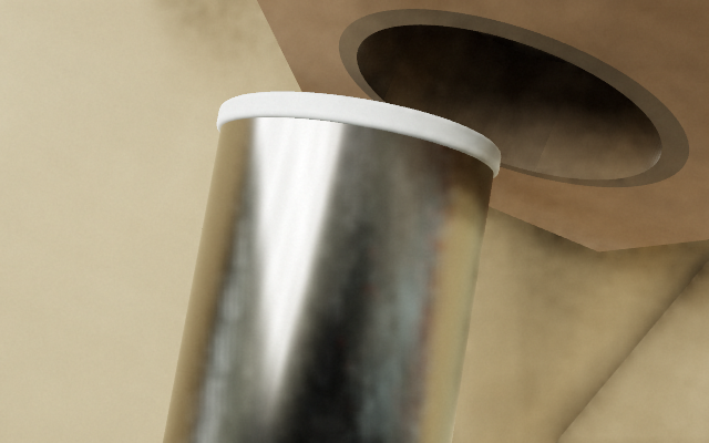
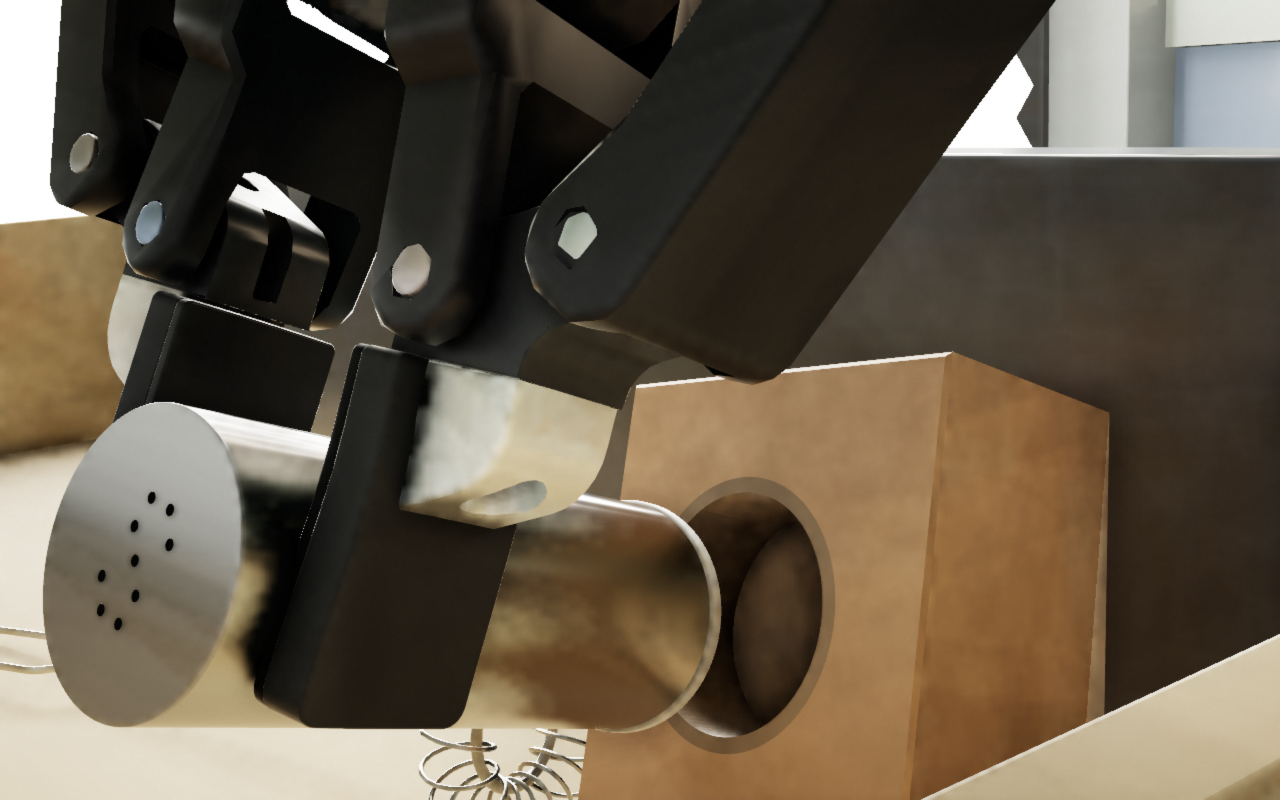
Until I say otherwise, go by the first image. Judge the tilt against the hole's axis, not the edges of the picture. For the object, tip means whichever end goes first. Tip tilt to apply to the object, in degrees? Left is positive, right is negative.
-14.3°
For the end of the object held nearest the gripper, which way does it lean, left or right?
right
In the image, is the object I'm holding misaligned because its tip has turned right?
No
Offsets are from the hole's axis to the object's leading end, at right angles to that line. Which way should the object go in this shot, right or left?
It should go right.
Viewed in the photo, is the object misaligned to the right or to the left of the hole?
Left
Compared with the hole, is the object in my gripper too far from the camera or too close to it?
It's too far from the camera.
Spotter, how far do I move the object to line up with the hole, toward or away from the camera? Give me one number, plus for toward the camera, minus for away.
+3.0 mm
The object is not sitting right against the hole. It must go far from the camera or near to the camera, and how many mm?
Near to the camera, by 3.0 mm.
